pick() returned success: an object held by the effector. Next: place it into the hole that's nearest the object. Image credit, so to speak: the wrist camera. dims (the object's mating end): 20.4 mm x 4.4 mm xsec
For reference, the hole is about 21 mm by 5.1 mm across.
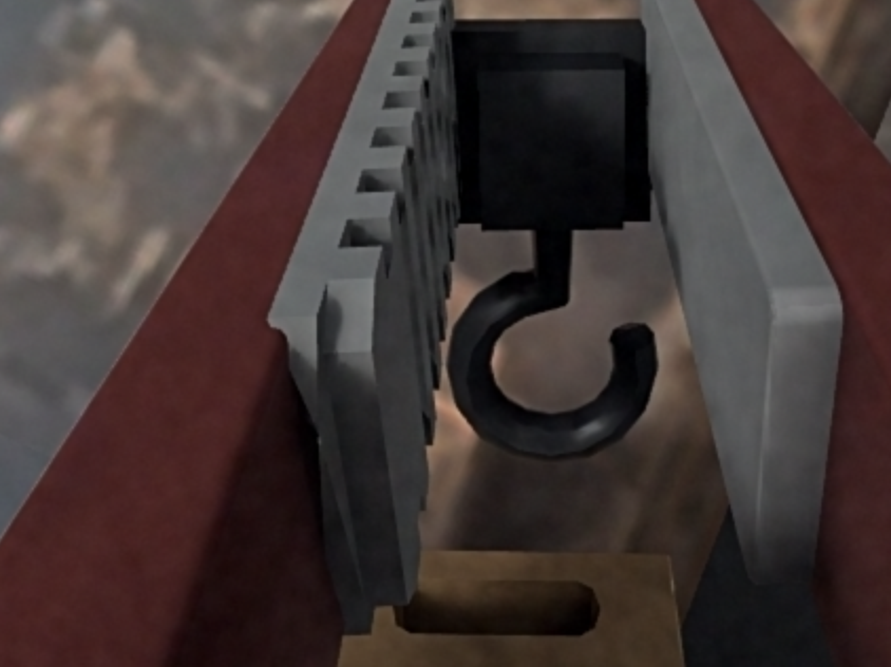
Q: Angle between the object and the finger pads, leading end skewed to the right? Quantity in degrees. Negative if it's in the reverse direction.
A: -2
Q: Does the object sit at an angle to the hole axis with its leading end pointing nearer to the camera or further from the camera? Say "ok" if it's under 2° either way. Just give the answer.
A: nearer
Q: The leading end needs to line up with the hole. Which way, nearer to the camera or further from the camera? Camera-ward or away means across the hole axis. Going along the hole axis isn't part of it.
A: nearer
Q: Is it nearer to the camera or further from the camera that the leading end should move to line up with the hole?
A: nearer
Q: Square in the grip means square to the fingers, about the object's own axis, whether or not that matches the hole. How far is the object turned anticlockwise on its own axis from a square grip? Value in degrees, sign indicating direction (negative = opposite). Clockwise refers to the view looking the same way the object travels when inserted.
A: -1
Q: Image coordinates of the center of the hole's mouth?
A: [496, 606]
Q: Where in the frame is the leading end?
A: [552, 457]
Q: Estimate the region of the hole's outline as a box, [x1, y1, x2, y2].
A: [392, 578, 600, 636]
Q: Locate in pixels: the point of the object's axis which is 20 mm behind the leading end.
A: [551, 269]
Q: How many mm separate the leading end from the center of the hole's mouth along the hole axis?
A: 17.3 mm
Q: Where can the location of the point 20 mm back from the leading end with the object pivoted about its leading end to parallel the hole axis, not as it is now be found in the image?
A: [560, 294]
